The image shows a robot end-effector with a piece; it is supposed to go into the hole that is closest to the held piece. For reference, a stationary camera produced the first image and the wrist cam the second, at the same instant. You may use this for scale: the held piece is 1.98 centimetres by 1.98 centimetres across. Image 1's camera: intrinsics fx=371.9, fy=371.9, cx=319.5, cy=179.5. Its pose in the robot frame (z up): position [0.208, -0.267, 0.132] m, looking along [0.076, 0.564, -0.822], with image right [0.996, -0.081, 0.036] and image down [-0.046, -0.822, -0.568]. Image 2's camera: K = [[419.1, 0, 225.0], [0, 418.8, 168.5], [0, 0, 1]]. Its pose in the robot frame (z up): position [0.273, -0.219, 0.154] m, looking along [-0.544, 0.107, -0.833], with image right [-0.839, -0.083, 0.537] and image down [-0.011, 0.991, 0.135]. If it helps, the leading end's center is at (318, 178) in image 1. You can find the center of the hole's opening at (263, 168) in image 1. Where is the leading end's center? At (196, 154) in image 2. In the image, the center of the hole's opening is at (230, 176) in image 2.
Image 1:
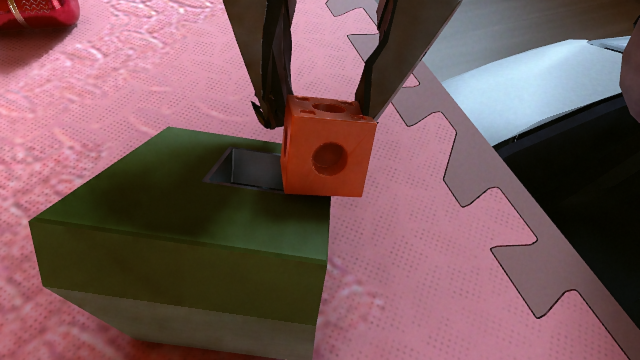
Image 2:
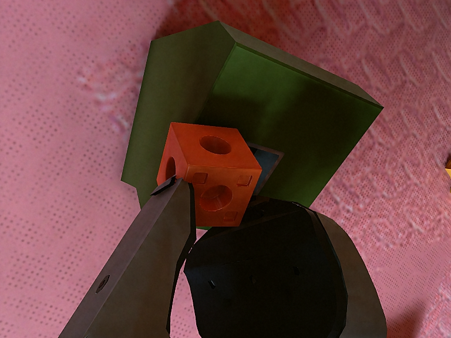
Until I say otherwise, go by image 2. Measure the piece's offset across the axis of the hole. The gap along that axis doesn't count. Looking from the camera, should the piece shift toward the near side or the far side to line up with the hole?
Far side
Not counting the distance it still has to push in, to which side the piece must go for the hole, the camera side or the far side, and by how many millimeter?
To the far side, 15.8 mm.
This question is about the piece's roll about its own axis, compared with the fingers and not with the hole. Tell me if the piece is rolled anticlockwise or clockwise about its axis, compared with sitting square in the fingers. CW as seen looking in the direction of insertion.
anticlockwise
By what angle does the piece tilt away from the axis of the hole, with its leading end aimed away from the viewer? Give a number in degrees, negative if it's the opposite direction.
0
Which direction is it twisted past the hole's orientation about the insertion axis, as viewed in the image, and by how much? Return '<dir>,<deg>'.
counterclockwise,11
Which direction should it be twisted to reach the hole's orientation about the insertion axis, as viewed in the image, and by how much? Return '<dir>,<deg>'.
clockwise,11
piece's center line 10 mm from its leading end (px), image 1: (323, 144)
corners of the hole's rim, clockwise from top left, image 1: (232, 148), (308, 159), (300, 194), (207, 180)
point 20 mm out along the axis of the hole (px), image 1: (269, 100)
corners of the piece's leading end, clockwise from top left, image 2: (170, 121), (237, 128), (218, 182), (155, 180)
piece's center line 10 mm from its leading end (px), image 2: (205, 175)
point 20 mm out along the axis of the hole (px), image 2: (252, 220)
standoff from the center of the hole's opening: 2.2 mm
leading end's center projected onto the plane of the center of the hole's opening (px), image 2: (194, 149)
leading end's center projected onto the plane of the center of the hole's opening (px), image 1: (317, 186)
